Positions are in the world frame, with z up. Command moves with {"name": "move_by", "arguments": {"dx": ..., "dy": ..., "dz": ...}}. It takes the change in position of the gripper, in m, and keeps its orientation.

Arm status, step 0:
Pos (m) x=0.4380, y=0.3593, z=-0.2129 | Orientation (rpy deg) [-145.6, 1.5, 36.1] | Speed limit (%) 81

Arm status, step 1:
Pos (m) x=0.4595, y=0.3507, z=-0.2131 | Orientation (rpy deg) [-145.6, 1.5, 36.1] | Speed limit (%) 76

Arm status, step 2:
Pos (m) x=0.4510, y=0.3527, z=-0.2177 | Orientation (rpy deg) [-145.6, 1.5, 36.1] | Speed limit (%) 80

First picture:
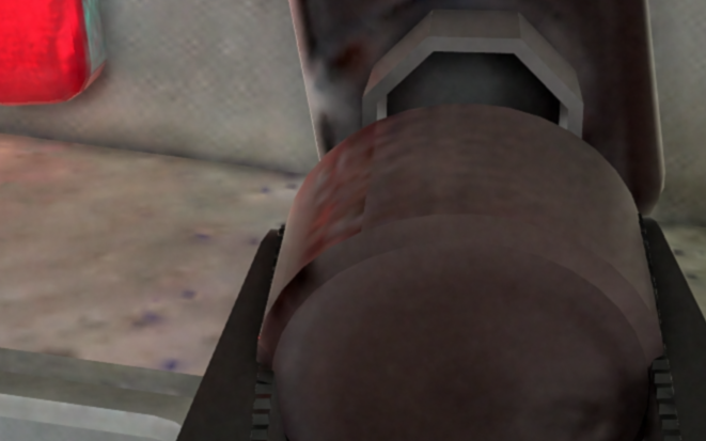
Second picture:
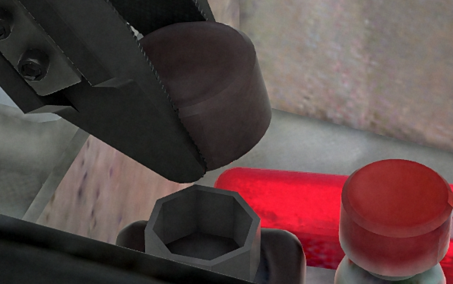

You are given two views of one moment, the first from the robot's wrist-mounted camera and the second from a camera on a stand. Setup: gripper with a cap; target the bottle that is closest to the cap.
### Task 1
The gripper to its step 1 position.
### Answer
{"name": "move_by", "arguments": {"dx": 0.0085, "dy": -0.0020, "dz": 0.0046}}

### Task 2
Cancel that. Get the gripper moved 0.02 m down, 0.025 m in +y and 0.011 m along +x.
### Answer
{"name": "move_by", "arguments": {"dx": 0.0110, "dy": 0.0250, "dz": -0.0200}}
